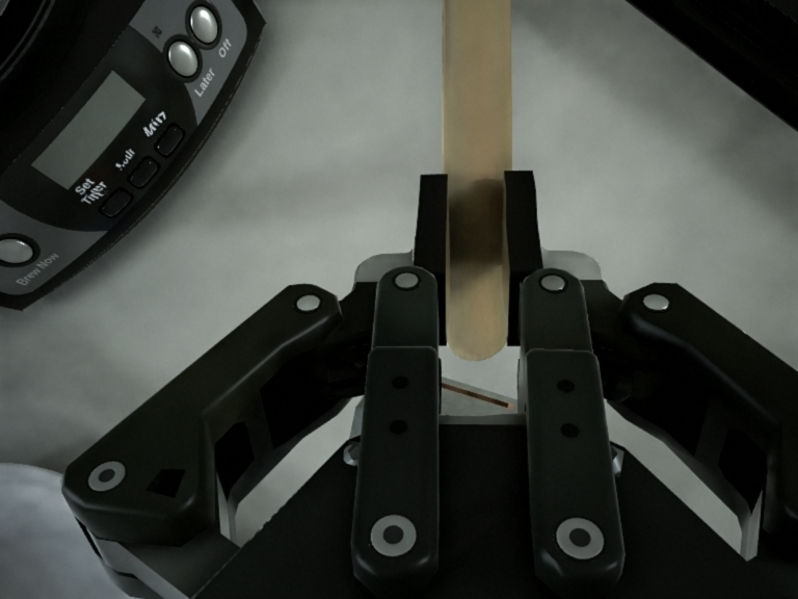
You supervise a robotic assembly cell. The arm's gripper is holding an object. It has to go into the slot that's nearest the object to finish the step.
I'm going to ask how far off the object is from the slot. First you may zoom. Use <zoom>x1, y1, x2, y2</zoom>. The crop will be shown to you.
<zoom>320, 140, 630, 450</zoom>
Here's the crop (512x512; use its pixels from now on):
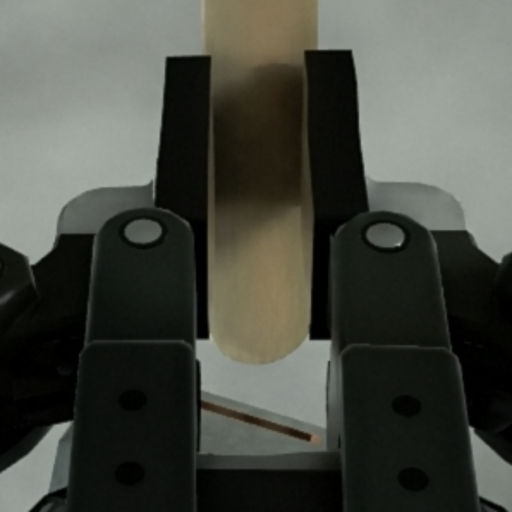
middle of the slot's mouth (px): (254, 420)
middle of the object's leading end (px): (260, 362)
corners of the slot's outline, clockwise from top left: (199, 399), (312, 434), (310, 442), (195, 406)
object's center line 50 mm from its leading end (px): (260, 66)
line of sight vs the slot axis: 62°
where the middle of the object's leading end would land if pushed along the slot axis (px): (253, 388)
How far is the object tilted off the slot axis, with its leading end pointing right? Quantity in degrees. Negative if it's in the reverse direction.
13
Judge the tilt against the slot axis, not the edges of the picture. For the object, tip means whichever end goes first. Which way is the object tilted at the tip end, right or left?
Right
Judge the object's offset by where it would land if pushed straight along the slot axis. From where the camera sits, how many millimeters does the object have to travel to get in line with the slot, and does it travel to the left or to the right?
1.4 mm, to the right
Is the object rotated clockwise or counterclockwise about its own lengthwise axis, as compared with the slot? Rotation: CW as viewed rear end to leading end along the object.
counterclockwise
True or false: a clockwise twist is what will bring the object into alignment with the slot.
True
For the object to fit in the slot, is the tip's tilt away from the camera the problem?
Yes
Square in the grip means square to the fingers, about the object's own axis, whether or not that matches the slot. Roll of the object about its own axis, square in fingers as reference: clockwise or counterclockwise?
counterclockwise
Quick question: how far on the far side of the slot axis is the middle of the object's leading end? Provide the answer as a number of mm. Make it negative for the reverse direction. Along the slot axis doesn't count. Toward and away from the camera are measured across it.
10.9
